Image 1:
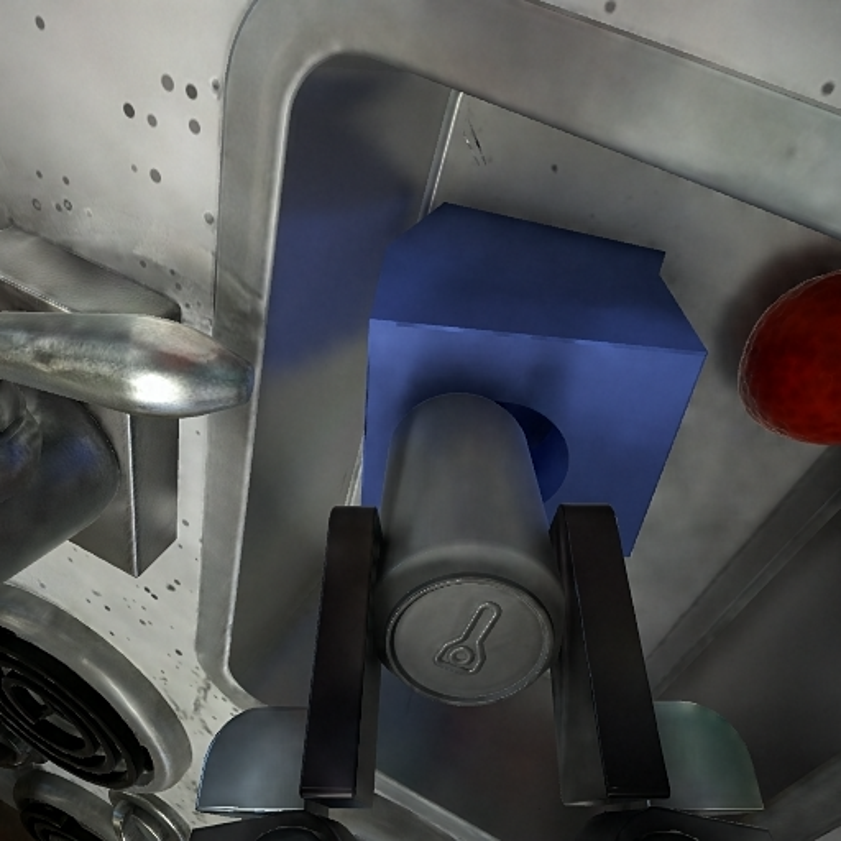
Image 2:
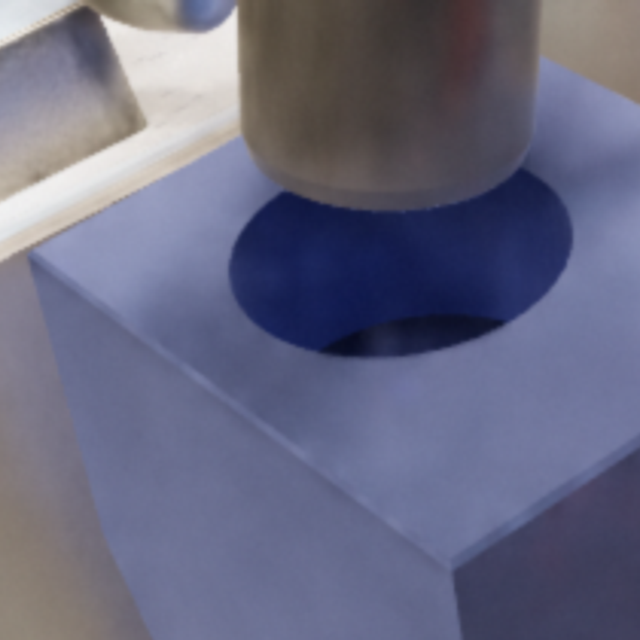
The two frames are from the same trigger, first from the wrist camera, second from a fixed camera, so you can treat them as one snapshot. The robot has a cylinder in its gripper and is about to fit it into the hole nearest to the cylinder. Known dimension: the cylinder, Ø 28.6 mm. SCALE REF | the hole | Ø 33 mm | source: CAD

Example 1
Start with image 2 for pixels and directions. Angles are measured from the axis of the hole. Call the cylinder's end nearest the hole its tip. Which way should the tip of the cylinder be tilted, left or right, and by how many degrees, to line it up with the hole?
Right, 8 degrees

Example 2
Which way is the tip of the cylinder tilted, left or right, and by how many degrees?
Left, 8 degrees

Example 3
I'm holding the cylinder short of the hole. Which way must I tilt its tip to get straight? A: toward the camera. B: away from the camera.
B

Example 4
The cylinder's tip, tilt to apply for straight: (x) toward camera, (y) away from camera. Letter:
y

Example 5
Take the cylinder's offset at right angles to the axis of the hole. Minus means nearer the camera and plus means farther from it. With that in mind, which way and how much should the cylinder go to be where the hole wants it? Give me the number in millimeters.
-10.5 mm
